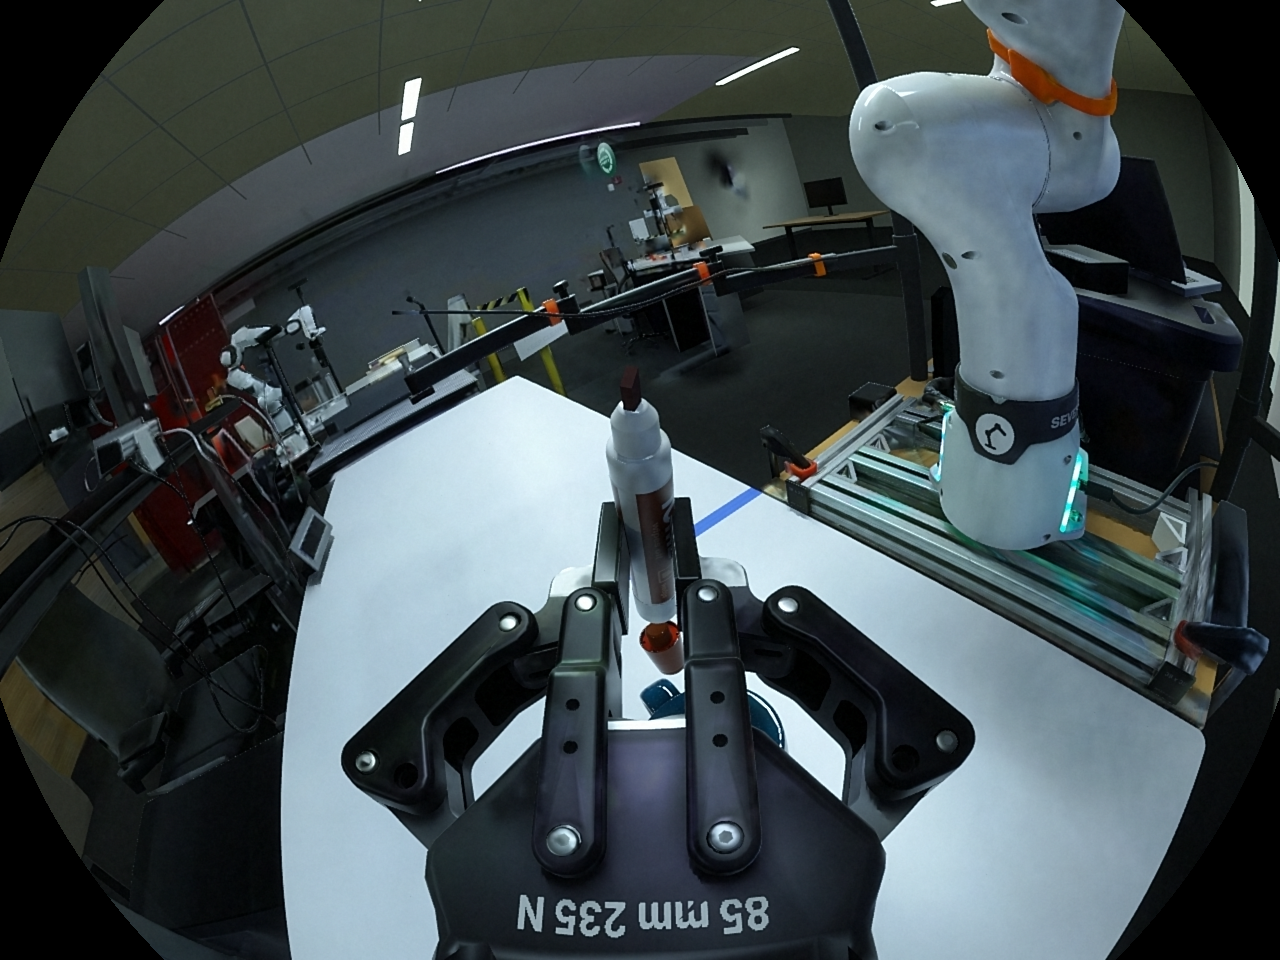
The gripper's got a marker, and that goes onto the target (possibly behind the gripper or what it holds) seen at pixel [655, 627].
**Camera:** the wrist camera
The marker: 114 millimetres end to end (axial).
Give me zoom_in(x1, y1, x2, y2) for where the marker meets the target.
zoom_in(580, 520, 740, 680)
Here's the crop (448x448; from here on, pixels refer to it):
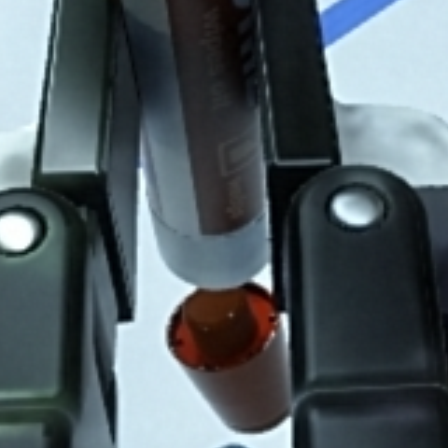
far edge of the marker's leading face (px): (198, 185)
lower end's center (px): (217, 235)

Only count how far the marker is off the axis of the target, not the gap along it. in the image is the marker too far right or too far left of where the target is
too far right

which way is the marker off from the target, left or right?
right

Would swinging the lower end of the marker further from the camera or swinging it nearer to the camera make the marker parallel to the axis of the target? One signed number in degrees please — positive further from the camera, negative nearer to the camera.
-19

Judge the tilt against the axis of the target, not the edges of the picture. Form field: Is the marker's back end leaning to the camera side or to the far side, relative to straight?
The back end leans 19° to the camera side.
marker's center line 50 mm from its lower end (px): (193, 42)

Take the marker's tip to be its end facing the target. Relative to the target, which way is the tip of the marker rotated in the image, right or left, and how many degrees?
Left, 7 degrees

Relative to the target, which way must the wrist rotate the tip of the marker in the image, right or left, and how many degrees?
Right, 7 degrees
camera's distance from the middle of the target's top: 20.6 cm
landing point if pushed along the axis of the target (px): (242, 296)

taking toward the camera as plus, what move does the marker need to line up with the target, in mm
-1 mm

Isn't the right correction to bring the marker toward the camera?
No
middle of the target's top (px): (212, 302)
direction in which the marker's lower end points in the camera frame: [0.09, 0.67, 0.74]
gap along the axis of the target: 1.5 cm
